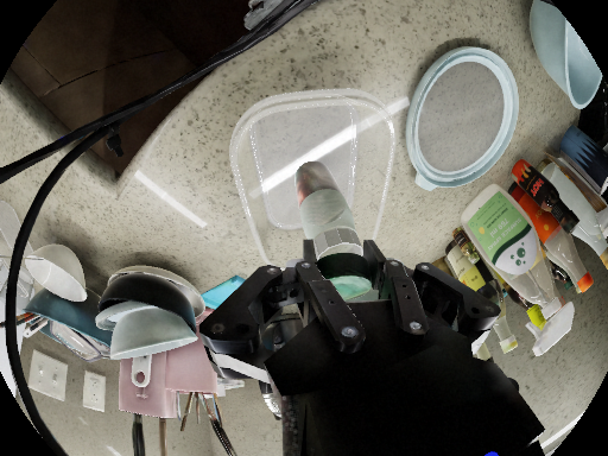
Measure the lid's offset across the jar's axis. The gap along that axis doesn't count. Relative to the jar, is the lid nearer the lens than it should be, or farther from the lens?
Farther
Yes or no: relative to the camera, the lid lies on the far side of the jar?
Yes
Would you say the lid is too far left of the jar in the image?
Yes
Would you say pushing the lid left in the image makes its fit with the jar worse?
Yes
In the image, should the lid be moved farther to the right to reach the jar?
Yes
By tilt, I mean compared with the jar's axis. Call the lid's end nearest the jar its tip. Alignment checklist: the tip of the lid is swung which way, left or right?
right
